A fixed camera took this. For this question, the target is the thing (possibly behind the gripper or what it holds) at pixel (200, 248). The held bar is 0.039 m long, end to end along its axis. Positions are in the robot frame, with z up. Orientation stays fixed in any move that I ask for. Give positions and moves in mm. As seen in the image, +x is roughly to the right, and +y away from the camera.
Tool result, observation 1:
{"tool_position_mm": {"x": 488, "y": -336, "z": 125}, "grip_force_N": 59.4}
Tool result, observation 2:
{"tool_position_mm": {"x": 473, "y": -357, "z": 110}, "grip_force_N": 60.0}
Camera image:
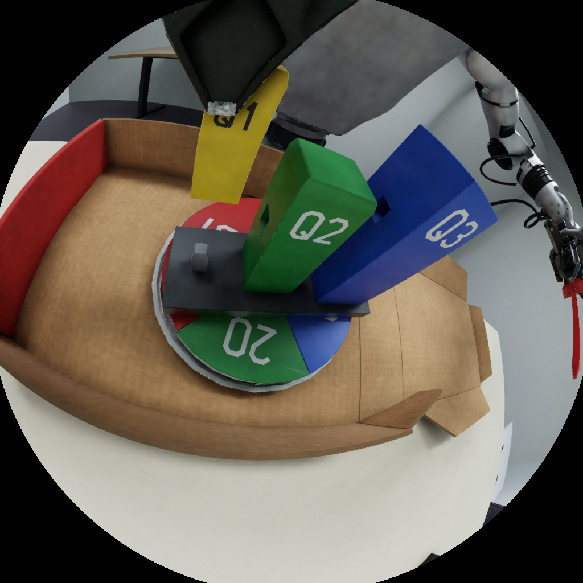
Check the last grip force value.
60.0 N

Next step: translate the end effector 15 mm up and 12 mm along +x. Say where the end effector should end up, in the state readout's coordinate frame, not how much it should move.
{"x": 485, "y": -357, "z": 125}
